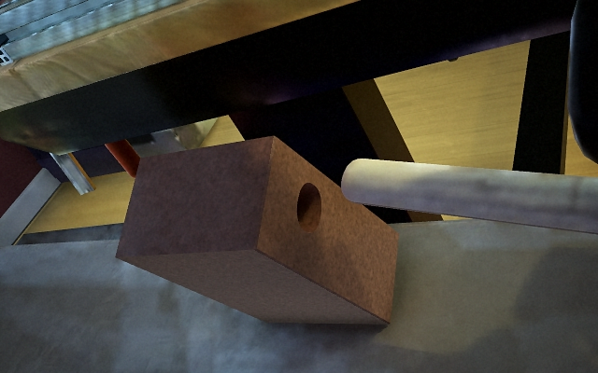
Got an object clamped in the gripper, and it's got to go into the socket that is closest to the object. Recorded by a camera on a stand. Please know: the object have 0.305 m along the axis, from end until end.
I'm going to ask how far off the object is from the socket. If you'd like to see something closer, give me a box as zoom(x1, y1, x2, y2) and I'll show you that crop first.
zoom(270, 60, 510, 300)
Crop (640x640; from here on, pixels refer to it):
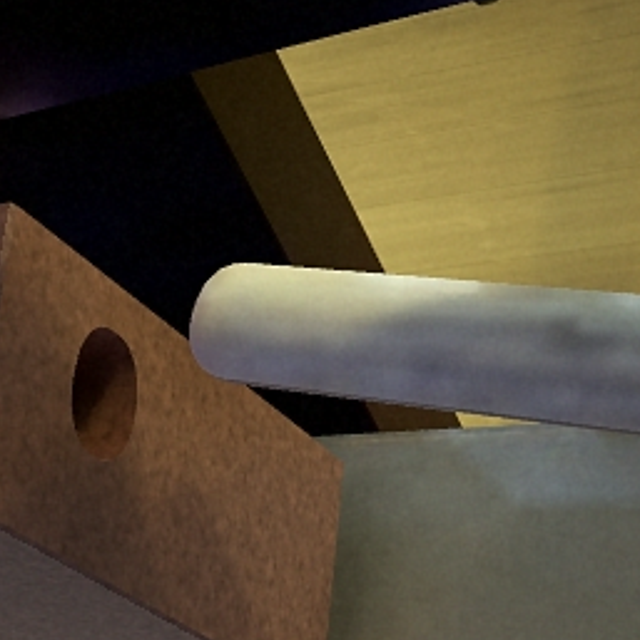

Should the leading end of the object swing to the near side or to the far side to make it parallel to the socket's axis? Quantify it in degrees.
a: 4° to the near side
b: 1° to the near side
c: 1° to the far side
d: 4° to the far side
a

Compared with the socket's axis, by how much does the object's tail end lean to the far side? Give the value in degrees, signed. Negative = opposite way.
-4

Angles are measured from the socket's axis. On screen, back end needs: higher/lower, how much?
Higher, 11°

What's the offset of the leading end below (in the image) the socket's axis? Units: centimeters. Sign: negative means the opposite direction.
-0.61

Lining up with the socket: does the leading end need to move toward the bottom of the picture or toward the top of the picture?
down
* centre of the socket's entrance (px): [105, 394]
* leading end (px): [203, 319]
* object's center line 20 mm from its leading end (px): [397, 339]
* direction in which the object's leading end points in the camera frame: [-0.80, -0.09, 0.60]
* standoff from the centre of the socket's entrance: 1.11 cm
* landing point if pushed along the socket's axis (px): [103, 330]
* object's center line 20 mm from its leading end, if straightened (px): [402, 296]
